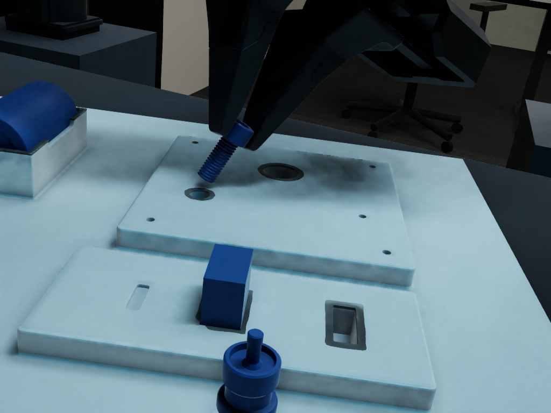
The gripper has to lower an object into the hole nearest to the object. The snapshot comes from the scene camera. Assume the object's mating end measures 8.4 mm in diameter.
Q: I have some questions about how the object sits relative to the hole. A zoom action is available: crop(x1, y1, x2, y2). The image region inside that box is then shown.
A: crop(170, 110, 270, 210)
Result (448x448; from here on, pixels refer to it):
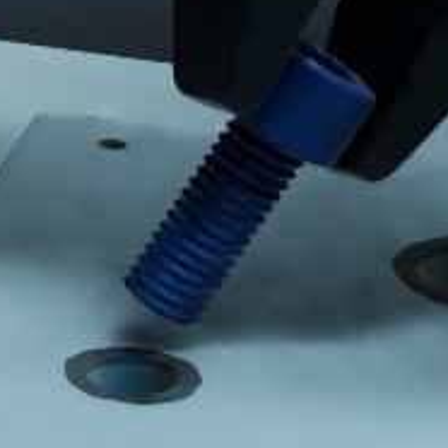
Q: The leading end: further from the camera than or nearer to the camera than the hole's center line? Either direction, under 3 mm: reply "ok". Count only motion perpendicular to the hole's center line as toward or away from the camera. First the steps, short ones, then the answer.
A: Leading end at (158, 303), hole at (133, 374)
Gap along the axis ≈ 4.0 mm
Pushed straight in, it lands at (155, 341)
Its miss has a component of 34.8 px further from the camera
Scale that way ≈ 4.29 px/mm
Offset = 34.8 / 4.29 = 8.1 mm
Answer: further
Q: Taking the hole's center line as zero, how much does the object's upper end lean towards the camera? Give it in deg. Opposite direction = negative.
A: -6
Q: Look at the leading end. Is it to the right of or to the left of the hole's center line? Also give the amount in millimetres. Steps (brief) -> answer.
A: Leading end at (158, 303), hole at (133, 374)
Gap along the axis ≈ 4.0 mm
Pushed straight in, it lands at (155, 341)
Its miss has a component of 20.1 px to the right
Scale that way ≈ 10.58 px/mm
Offset = 20.1 / 10.58 = 1.9 mm
Answer: 1.9 mm right
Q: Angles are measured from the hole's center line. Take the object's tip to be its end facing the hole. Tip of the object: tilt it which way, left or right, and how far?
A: 29° to the right
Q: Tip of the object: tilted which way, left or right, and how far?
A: 29° to the left
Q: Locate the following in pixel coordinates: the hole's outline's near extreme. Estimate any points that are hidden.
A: (131, 394)
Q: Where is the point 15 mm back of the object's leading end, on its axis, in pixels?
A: (244, 176)
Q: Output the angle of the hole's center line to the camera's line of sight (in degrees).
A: 66
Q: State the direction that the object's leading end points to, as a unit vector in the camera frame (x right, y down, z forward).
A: [-0.57, 0.79, 0.22]
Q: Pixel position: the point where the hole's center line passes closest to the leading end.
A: (135, 335)
